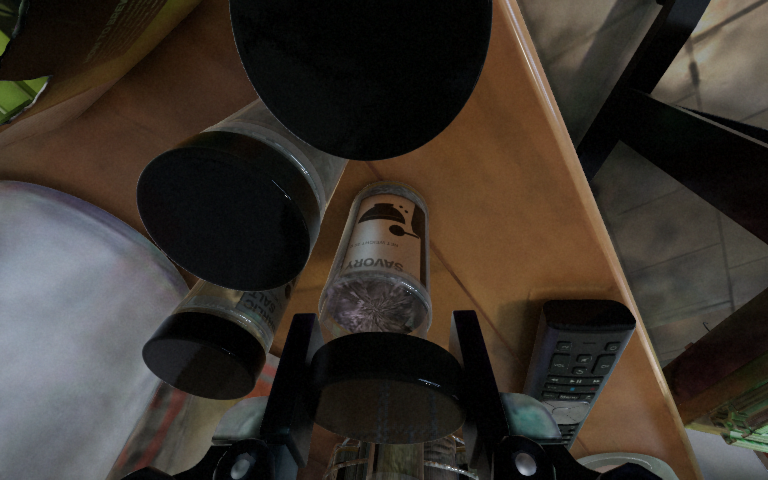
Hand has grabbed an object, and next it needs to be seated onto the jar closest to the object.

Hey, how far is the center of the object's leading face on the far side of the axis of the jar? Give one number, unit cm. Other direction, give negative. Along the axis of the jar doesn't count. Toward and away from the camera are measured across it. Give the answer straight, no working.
-0.74

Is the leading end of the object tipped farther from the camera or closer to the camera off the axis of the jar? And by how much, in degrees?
closer, 4 deg

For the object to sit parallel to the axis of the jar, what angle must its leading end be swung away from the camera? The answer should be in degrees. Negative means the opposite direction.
4
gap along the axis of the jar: 2.60 cm
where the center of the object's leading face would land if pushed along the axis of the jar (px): [392, 308]
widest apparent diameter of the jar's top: 115 px
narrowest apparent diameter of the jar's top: 74 px
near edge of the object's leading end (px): [393, 331]

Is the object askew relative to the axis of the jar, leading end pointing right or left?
left

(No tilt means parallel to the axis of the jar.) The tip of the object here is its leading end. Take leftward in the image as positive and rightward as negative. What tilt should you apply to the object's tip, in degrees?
-2°

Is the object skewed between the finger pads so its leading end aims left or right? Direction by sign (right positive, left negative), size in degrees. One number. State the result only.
3
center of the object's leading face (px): [385, 374]
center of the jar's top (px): [374, 318]
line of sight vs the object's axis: 63 deg
